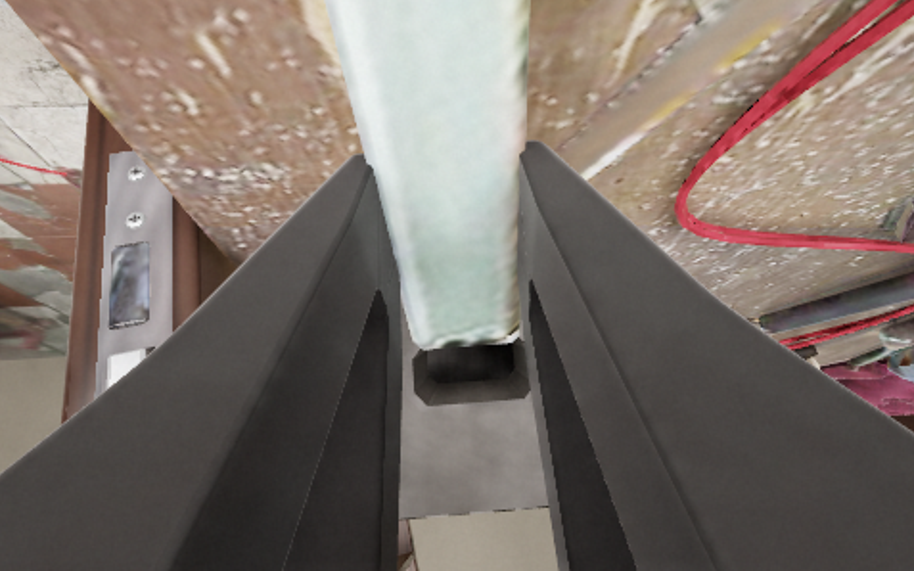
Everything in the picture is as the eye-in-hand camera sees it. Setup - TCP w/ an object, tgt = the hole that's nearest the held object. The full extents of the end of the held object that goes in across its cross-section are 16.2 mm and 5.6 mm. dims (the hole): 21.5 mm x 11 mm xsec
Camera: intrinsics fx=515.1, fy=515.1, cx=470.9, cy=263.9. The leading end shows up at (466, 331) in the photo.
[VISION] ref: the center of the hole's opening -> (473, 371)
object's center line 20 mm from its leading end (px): (456, 241)
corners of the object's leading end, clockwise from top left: (413, 320), (516, 311), (520, 342), (413, 351)
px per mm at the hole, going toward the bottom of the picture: 5.7
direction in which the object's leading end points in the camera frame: [0.05, 0.65, 0.76]
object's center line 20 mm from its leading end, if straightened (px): (466, 332)
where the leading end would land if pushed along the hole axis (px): (465, 330)
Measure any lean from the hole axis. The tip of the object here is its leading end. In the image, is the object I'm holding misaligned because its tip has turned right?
Yes
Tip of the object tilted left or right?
Right
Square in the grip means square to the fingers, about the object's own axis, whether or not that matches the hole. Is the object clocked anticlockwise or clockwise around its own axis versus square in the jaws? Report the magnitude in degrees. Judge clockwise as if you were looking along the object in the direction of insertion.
1° anticlockwise
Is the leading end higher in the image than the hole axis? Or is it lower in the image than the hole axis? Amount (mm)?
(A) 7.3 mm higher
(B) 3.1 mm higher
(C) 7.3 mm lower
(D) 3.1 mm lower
A
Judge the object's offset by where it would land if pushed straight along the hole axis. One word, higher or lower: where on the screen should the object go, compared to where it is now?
lower
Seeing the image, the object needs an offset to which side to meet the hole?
The right
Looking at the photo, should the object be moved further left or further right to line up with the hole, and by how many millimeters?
Further right, 1.3 mm
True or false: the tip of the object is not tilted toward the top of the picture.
True
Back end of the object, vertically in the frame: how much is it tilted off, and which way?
34°, up
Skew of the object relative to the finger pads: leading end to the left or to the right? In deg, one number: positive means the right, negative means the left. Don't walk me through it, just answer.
0
